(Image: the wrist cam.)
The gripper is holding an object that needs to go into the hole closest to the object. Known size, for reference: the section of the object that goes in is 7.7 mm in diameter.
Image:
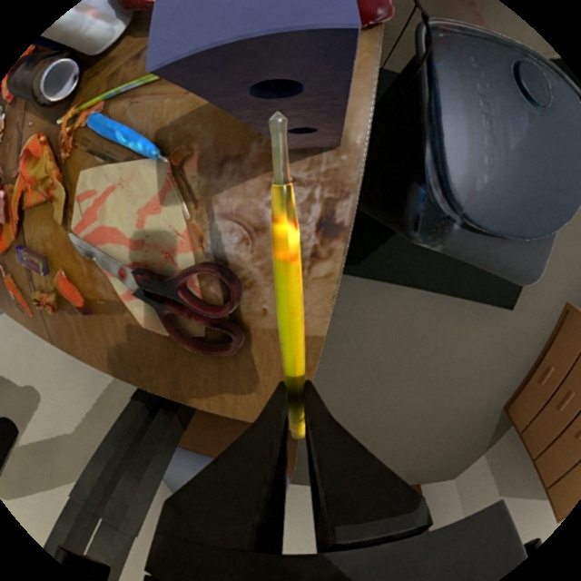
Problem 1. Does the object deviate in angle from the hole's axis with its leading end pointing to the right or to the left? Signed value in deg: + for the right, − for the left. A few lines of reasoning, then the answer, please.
Leading end at (277, 110)
50 mm back along its center line: (289, 292)
If it were straight, that would be at (289, 306)
The difference has a component of 0.5 px to the right
At about 3.52 px/mm, that's 0.5 / 3.52 = 0.1 mm
Its back end leans asin(0.1 / 50) = 0° that way
=> 0
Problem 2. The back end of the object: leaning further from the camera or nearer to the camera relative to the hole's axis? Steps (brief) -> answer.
Leading end at (277, 110)
50 mm back along its center line: (289, 292)
If it were straight, that would be at (289, 306)
The difference has a component of 12.3 px further from the camera
At about 1.53 px/mm, that's 12.3 / 1.53 = 8.0 mm
Its back end leans asin(8.0 / 50) = 9° that way, so its leading end points nearer to the camera
=> Further
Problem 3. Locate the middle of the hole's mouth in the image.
(276, 89)
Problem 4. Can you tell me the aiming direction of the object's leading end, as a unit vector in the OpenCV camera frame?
[-0.05, -0.84, -0.55]
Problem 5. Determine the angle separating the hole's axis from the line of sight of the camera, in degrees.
67 degrees
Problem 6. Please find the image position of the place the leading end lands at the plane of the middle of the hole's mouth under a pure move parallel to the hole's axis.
(276, 94)
